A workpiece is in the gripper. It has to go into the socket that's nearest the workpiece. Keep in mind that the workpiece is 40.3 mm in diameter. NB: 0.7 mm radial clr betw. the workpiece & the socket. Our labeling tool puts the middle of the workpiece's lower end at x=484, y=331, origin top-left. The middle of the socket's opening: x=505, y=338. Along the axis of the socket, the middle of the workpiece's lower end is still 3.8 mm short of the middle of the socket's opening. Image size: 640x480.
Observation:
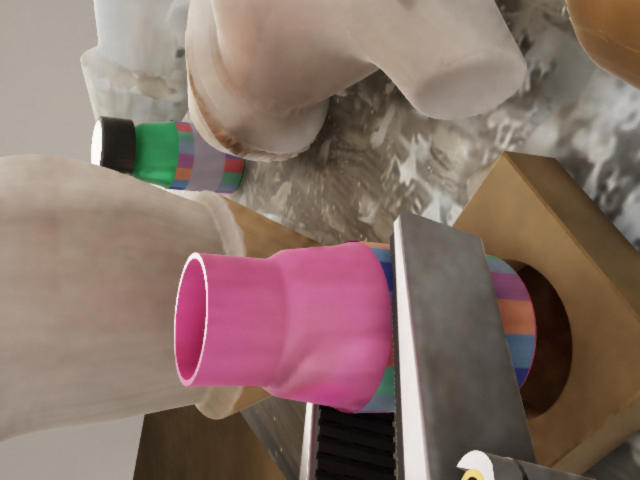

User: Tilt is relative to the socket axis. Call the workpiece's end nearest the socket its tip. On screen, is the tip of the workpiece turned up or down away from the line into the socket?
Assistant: down

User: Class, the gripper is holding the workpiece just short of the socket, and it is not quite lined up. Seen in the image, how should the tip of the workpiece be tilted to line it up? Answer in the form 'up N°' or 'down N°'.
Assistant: up 4.1°

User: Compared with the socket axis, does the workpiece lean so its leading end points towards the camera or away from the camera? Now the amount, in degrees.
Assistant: Towards, 3.7°

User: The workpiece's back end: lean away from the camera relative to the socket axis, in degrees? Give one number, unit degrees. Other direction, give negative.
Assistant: 3.7

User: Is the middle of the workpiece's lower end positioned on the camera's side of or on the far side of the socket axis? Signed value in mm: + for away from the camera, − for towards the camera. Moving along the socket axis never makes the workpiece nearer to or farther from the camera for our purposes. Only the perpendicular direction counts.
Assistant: 3.4

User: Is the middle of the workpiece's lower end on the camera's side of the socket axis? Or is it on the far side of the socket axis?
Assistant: Far side
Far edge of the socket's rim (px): x=452, y=341
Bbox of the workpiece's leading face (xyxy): [440, 257, 539, 407]
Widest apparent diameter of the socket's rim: 163 px
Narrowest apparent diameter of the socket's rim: 119 px
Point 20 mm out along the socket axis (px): x=446, y=342
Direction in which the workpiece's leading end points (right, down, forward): [0.90, 0.09, 0.42]
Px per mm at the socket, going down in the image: 3.9
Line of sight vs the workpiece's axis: 49.9°
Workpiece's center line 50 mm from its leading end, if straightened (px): x=320, y=339
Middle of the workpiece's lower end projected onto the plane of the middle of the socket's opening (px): x=495, y=330
